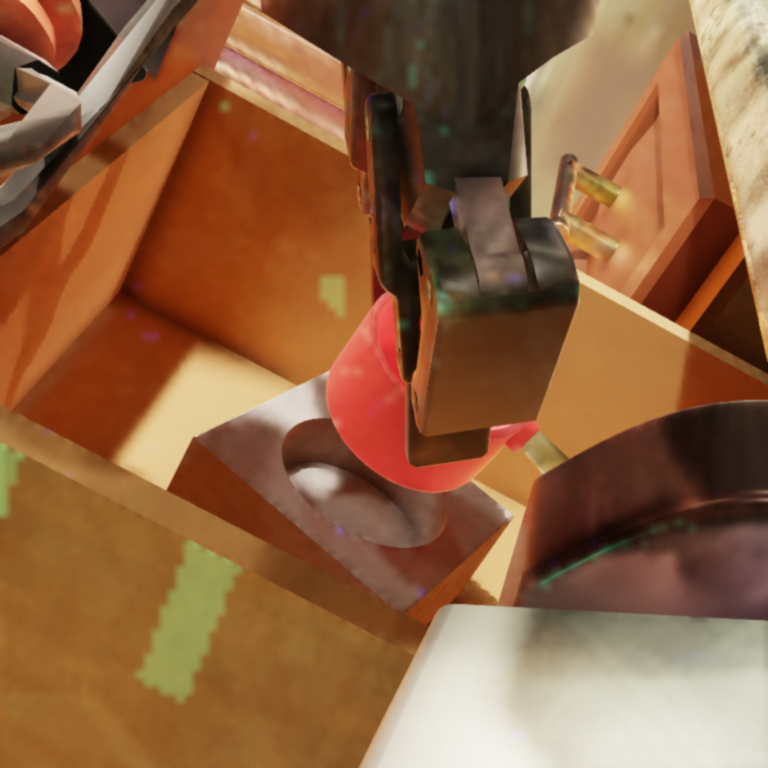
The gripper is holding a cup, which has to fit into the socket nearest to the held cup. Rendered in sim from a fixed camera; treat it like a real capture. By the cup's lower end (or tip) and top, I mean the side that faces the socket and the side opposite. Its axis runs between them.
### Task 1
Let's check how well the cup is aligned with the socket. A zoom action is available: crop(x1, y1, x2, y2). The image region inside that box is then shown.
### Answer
crop(170, 280, 540, 650)
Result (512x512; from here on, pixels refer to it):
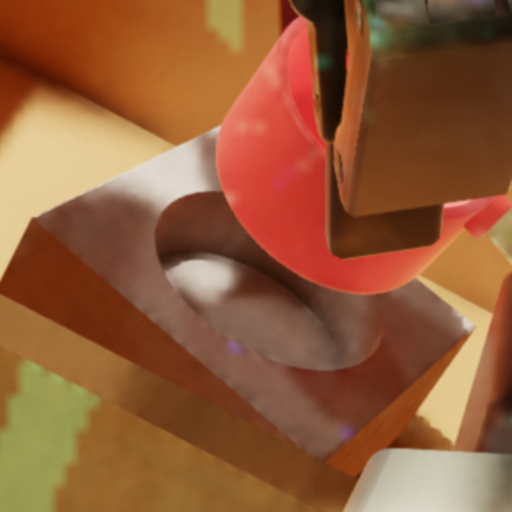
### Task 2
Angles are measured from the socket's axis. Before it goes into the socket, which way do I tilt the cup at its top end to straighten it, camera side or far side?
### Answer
Far side
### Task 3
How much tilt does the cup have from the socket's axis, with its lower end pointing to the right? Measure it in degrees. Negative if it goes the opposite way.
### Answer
-6
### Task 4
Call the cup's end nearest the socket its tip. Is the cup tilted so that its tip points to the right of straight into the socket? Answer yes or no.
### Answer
no
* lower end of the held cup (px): (321, 195)
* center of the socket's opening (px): (271, 276)
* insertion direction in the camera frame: [-0.44, 0.75, 0.49]
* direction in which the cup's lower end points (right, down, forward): [-0.47, 0.59, 0.65]
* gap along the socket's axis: 24 mm
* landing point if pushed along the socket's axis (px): (271, 277)
